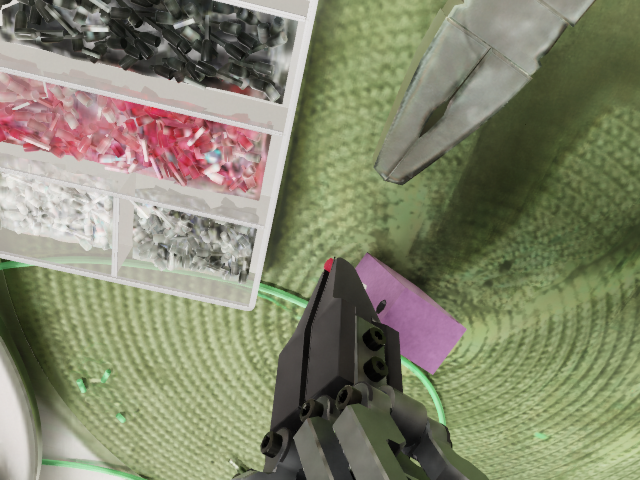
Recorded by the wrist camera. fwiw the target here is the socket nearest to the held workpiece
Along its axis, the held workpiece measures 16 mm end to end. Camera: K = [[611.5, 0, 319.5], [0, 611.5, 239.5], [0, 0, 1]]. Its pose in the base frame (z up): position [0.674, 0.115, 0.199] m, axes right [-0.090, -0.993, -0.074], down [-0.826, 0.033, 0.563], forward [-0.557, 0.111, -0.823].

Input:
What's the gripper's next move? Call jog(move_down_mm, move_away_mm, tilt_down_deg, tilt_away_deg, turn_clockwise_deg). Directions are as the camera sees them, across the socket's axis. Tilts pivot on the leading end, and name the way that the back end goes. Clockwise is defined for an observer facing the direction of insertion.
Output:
jog(1.8, 4.2, 1, 0, 0)
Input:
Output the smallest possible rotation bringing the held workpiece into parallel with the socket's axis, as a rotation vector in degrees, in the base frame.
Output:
[0, 0, 0]
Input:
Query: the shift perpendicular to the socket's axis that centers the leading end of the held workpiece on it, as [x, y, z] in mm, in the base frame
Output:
[-2.8, 2.6, -2.6]
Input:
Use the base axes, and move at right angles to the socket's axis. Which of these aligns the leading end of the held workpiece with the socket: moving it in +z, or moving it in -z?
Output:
-z
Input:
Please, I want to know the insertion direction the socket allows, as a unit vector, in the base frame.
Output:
[-0.68, -0.73, 0.00]
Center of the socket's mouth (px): [381, 306]
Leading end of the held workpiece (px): [364, 289]
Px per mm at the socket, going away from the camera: 1.3
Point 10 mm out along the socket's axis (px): [357, 291]
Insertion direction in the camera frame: [0.79, 0.54, 0.30]
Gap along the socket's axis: 10 mm
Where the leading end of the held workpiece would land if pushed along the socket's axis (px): [388, 305]
